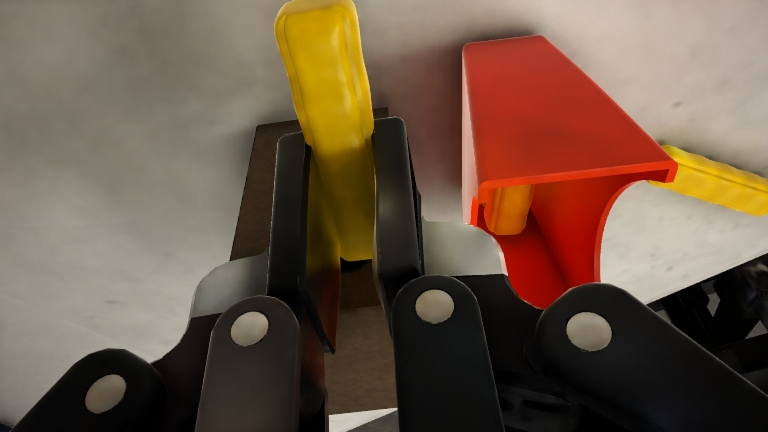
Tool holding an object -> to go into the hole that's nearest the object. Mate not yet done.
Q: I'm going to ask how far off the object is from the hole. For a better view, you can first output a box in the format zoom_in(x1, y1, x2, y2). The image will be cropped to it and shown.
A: zoom_in(170, 0, 540, 370)
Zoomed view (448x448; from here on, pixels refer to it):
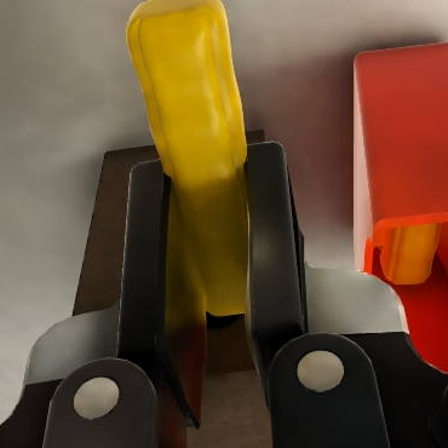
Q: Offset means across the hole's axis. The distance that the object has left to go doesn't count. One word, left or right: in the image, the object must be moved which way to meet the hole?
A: left
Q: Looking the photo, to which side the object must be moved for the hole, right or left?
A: Left
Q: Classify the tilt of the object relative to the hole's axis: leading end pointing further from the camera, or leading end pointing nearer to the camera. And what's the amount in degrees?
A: 5° nearer
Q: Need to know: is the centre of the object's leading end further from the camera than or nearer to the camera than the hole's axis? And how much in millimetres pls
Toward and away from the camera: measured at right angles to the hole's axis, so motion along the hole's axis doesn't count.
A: 5.2 mm nearer
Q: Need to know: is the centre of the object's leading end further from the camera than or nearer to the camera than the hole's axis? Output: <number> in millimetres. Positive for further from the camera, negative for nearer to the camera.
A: -5.2
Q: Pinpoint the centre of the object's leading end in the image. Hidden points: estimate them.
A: (236, 298)
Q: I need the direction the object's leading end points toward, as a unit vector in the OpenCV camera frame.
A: [0.14, 0.76, 0.63]
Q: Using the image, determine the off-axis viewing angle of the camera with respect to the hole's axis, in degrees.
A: 44
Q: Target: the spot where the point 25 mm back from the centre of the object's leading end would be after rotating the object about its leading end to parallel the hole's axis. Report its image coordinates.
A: (211, 189)
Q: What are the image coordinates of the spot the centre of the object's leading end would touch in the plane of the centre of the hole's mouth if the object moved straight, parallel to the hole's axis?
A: (240, 316)
